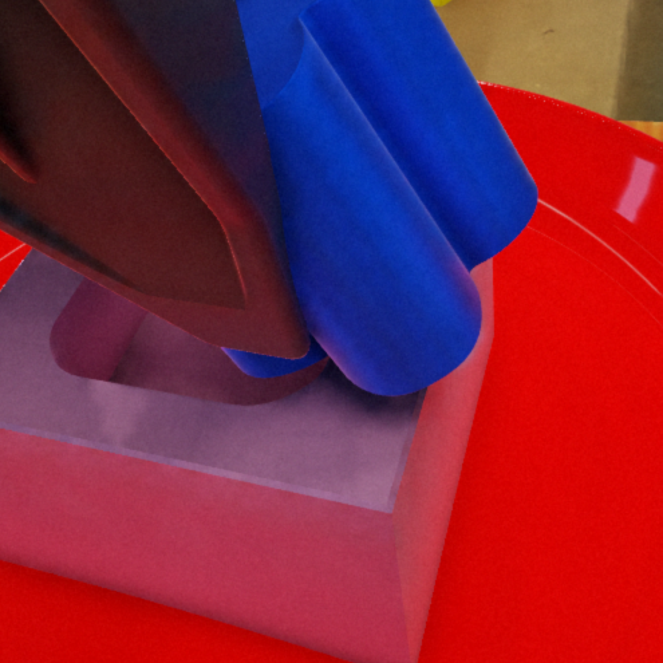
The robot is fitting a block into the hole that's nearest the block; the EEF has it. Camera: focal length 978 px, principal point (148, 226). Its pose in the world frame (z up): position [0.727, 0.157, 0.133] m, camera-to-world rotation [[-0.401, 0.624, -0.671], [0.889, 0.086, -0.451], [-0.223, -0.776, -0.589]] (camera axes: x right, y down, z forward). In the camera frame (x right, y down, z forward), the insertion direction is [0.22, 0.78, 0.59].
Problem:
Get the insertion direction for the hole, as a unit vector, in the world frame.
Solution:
[0.00, 0.00, -1.00]
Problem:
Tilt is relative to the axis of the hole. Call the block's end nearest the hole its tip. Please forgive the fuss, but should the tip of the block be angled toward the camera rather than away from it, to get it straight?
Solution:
No
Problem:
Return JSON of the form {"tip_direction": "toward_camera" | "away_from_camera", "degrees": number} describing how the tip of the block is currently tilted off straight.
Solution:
{"tip_direction": "toward_camera", "degrees": 2}
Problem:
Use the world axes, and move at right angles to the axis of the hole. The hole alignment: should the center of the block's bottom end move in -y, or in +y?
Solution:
-y
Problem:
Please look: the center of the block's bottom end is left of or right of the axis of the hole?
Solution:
right
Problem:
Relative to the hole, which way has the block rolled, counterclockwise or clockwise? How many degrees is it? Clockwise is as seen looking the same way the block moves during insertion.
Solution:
clockwise, 13 degrees
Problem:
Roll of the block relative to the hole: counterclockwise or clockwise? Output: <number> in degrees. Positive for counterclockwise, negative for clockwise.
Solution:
-13
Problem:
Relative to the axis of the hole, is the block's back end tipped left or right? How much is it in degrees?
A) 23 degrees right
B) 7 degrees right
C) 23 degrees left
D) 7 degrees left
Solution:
C
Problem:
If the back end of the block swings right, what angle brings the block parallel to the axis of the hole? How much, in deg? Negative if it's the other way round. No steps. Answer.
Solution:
+23
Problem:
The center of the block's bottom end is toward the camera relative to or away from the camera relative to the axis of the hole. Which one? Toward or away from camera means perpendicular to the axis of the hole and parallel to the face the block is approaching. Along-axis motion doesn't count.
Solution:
toward
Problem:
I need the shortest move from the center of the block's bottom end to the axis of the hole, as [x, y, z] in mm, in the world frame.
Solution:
[-2.9, -25.9, 0.0]
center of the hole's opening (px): (210, 285)
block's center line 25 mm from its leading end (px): (275, 132)
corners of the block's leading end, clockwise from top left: (326, 177), (558, 161), (450, 406), (213, 372)
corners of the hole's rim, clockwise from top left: (142, 190), (386, 209), (306, 417), (23, 366)
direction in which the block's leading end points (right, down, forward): [0.58, 0.66, 0.47]
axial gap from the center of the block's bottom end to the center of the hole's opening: 9 mm
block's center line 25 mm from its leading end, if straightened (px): (358, 104)
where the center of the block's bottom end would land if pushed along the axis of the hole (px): (383, 322)
